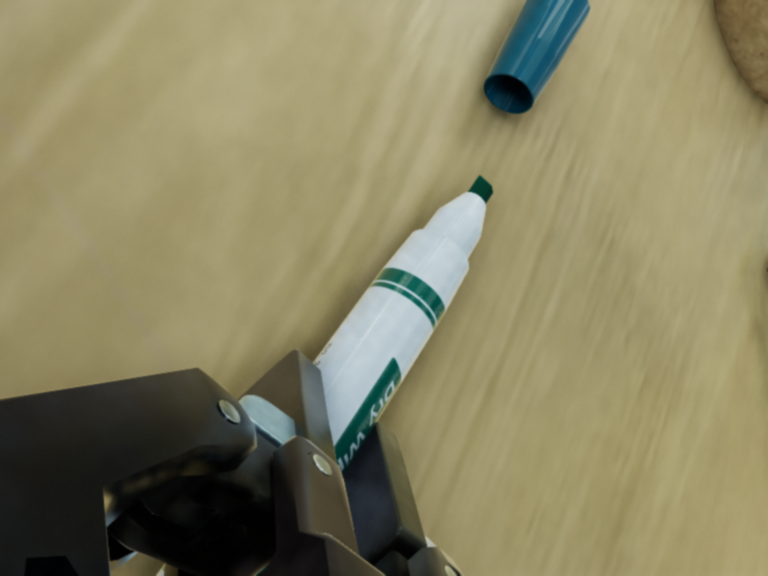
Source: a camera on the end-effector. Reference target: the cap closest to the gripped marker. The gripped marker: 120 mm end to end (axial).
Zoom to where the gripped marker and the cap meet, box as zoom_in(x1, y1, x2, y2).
zoom_in(380, 0, 660, 280)
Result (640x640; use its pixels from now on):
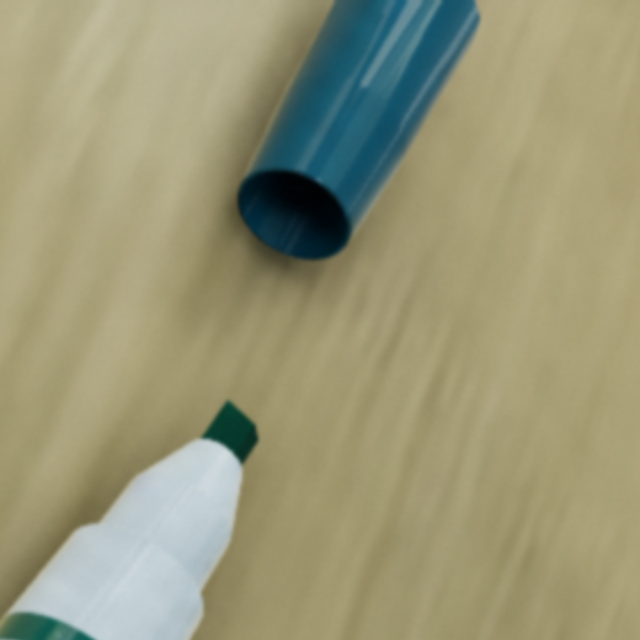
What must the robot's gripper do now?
Swing the gripped marker's back end 5 degrees right and 2 degrees to the far side, pivoting on its leading end. Move the gripped marker 5.4 mm left. Then slide it straight in.
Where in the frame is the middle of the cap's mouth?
(293, 215)
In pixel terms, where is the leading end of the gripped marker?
(241, 409)
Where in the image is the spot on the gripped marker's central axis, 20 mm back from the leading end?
(150, 543)
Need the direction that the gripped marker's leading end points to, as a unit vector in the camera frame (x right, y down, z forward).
[0.52, -0.74, 0.42]
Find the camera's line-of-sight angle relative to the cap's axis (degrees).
50
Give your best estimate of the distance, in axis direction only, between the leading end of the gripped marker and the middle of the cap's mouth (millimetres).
25.3
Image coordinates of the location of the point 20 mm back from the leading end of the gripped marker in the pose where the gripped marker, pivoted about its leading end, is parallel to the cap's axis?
(162, 554)
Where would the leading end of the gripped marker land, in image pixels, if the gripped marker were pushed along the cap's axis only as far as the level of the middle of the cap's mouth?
(332, 243)
